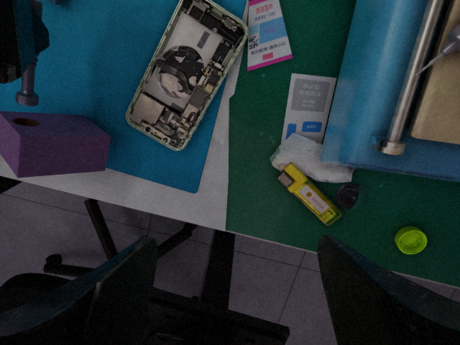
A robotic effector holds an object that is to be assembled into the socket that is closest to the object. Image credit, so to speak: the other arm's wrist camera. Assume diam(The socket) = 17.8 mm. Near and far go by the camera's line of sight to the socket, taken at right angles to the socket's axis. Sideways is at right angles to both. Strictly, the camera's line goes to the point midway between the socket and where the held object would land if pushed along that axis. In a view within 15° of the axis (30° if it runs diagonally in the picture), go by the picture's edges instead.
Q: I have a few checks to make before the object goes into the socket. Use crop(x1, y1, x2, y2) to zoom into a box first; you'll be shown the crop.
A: crop(0, 50, 100, 150)
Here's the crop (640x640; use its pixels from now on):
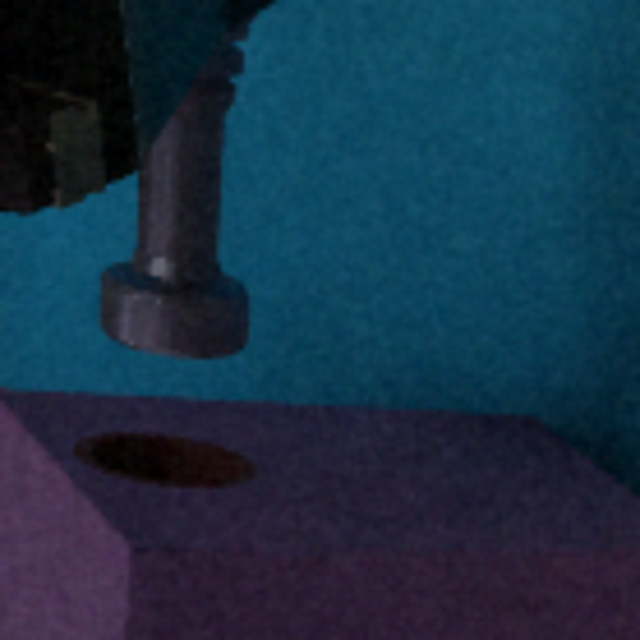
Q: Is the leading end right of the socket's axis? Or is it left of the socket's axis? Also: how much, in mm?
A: Left, 0.1 mm
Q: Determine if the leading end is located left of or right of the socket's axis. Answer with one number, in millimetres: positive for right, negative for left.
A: -0.1
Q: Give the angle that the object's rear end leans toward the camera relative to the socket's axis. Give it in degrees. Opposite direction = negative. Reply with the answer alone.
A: +1
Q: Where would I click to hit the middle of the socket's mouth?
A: (166, 460)
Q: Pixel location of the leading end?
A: (174, 339)
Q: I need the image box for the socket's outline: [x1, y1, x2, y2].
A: [90, 437, 240, 483]
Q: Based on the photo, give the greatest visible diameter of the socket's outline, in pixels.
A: 151 px
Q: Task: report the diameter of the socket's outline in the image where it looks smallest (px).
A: 42 px
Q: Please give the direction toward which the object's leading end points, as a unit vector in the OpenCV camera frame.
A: [-0.27, 0.89, 0.38]
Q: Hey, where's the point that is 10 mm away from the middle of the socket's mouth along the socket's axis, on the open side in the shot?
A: (171, 391)
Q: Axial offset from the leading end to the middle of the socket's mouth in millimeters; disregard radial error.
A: 17.4 mm
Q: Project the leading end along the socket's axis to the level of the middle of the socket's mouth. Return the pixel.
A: (166, 460)
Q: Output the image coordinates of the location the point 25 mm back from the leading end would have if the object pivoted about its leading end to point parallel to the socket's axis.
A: (187, 155)
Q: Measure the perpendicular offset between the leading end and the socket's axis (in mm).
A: 0.3 mm
